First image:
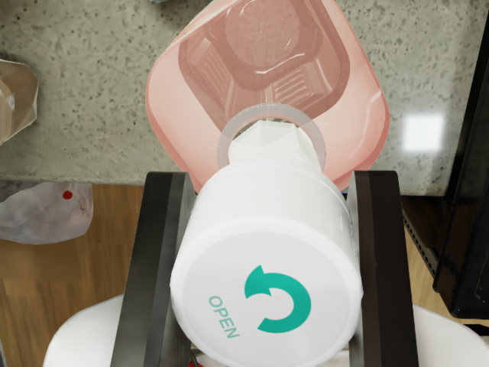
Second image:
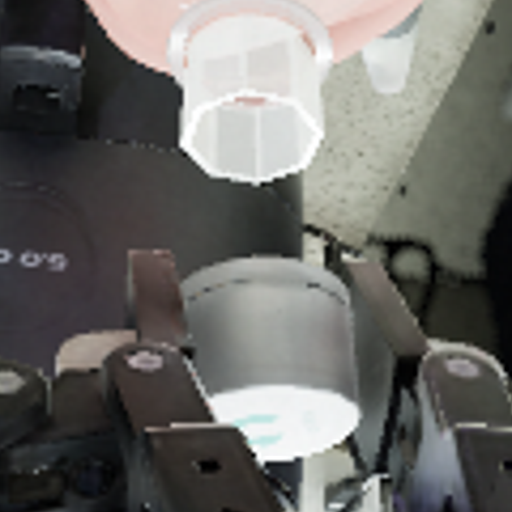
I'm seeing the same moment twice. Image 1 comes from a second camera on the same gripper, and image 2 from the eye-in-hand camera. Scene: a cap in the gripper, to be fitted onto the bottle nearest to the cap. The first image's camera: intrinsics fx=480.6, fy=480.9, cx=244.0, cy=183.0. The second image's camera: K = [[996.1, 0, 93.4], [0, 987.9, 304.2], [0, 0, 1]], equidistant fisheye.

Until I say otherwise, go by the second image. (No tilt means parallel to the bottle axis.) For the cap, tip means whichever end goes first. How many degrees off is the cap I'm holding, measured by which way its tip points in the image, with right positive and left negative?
-4°

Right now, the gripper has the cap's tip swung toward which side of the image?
Left

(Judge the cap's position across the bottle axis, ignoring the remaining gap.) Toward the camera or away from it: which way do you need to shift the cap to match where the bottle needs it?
Toward

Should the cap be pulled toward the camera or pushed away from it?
pulled
